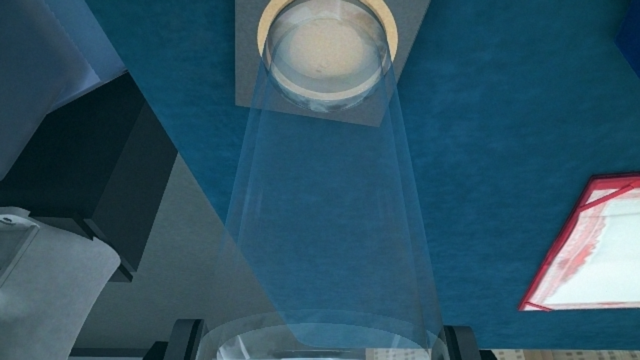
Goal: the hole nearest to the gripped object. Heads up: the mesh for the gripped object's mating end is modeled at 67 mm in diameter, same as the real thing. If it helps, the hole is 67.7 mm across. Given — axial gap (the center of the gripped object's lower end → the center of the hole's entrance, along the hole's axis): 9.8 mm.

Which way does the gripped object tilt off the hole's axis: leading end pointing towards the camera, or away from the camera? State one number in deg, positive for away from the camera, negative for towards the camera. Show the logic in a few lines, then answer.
Leading end at [326, 52]
50 mm back along its center line: [324, 109]
If it were straight, that would be at [322, 115]
The difference has a component of 6.6 px towards the camera
At about 1.58 px/mm, that's 6.6 / 1.58 = 4.2 mm
Its back end leans asin(4.2 / 50) = 5° that way, so its leading end points away from the camera
=> 5
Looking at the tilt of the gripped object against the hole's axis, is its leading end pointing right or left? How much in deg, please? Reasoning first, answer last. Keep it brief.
Leading end at [326, 52]
50 mm back along its center line: [324, 109]
If it were straight, that would be at [322, 115]
The difference has a component of 1.8 px right
At about 2.14 px/mm, that's 1.8 / 2.14 = 0.8 mm
Its back end leans asin(0.8 / 50) = 1° that way, so its leading end points left
=> left, 1°
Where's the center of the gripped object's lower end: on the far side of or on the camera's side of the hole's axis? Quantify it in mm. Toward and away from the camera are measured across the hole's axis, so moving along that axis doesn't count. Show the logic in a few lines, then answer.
Leading end at [326, 52], hole at [327, 46]
Gap along the axis ≈ 9.8 mm
Pushed straight in, it lands at [326, 42]
Its miss has a component of 4.5 px towards the camera
Scale that way ≈ 1.55 px/mm
Offset = 4.5 / 1.55 = 2.9 mm
=> camera's side, 2.9 mm
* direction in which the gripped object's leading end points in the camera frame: [0.02, -0.74, 0.67]
